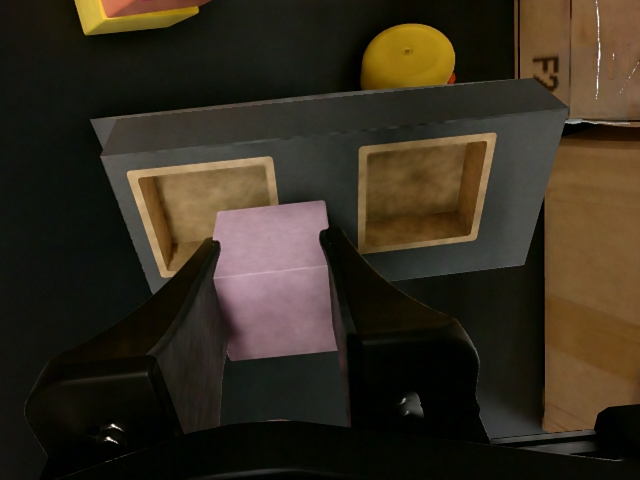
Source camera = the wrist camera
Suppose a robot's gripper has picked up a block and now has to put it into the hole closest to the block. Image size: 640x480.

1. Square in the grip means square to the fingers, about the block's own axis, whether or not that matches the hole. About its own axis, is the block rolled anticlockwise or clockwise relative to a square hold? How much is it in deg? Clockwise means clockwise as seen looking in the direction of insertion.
Anticlockwise, 1°
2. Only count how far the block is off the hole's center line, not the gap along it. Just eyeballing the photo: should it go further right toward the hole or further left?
It should go further left.
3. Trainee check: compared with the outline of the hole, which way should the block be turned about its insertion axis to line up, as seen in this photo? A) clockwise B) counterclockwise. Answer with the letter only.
A
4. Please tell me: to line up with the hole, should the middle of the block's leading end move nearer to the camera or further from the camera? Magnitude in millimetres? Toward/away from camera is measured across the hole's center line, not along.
Nearer, 9 mm
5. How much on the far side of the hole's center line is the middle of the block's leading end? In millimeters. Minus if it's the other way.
9
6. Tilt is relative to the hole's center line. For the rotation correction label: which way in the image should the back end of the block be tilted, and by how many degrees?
Right, 3°
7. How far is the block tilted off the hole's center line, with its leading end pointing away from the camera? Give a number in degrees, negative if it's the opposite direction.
2
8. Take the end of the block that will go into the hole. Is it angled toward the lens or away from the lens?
Away from the lens
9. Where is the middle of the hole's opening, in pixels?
[212, 221]
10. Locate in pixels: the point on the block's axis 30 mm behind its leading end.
[277, 310]
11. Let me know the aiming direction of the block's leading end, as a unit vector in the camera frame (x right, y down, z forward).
[-0.07, -0.60, 0.80]
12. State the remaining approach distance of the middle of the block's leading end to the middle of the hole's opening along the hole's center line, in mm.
2 mm
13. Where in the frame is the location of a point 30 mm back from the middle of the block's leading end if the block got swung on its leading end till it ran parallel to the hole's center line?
[283, 312]
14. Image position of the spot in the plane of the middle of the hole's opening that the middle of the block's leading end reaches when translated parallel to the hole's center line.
[277, 243]
